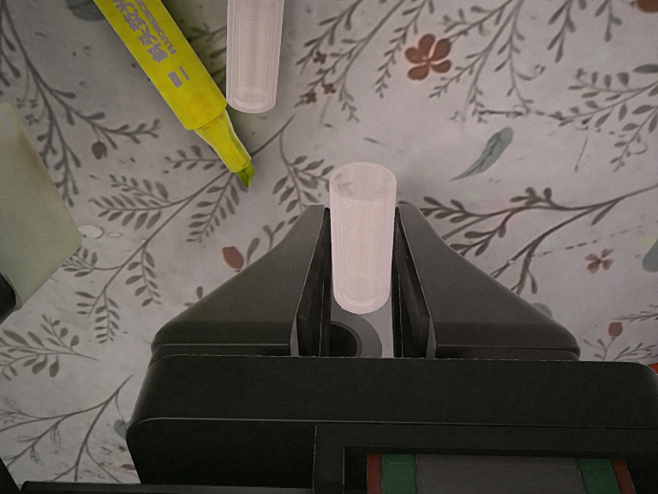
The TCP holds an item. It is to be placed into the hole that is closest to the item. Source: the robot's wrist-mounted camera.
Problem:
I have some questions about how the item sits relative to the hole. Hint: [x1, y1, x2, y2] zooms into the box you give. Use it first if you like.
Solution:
[210, 90, 530, 410]
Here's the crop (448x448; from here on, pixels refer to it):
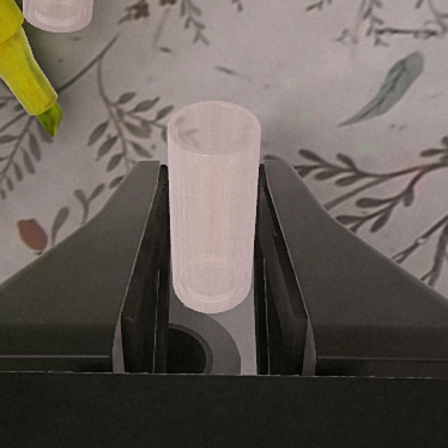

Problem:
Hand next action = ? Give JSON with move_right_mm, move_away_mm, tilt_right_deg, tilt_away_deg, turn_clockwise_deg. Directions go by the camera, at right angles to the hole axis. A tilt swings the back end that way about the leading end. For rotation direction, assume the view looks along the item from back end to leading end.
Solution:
{"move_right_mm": -10.3, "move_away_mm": 0.5, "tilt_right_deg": 0, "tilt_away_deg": 3, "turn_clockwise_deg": 0}

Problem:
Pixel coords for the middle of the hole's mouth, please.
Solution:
(159, 359)

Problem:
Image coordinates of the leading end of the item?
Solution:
(211, 285)

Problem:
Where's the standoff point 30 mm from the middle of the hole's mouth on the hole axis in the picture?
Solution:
(155, 247)

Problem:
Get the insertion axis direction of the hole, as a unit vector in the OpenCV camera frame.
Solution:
[0.02, 0.78, 0.62]

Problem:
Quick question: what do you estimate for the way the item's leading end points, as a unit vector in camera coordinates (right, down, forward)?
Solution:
[0.02, 0.75, 0.67]

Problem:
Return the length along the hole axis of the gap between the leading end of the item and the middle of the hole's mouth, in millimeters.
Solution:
20.9 mm

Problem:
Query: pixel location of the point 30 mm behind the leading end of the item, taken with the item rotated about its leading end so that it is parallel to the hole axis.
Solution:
(212, 152)

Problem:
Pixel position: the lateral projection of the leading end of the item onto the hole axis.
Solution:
(156, 283)

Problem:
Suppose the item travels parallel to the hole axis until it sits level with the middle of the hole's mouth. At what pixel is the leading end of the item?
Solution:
(210, 361)
